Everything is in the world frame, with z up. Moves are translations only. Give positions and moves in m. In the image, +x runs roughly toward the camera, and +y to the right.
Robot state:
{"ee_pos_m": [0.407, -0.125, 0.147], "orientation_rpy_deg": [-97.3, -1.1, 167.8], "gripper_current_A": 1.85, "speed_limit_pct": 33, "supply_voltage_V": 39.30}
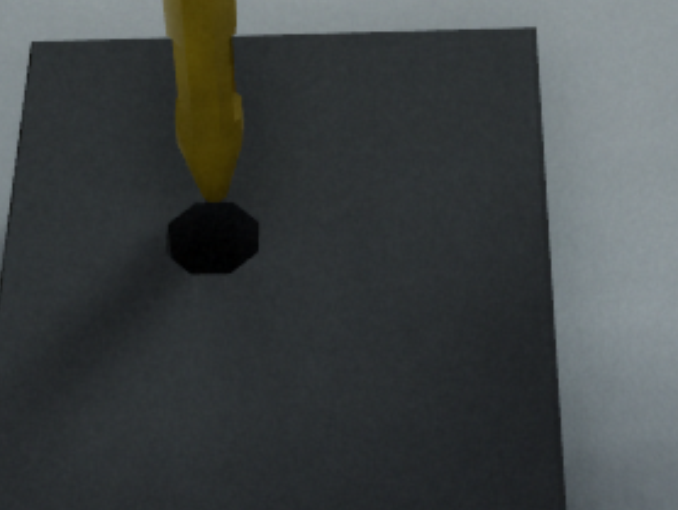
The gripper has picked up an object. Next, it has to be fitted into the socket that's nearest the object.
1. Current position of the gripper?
[0.407, -0.125, 0.147]
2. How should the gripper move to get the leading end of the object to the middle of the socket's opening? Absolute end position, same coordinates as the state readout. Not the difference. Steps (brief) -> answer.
Now at [0.407, -0.125, 0.147]
Move by [0.005, -0.001, -0.002]
x: 0.407 + 0.005 = 0.412
y: -0.125 - 0.001 = -0.126
z: 0.147 - 0.002 = 0.145
Answer: [0.412, -0.126, 0.145]
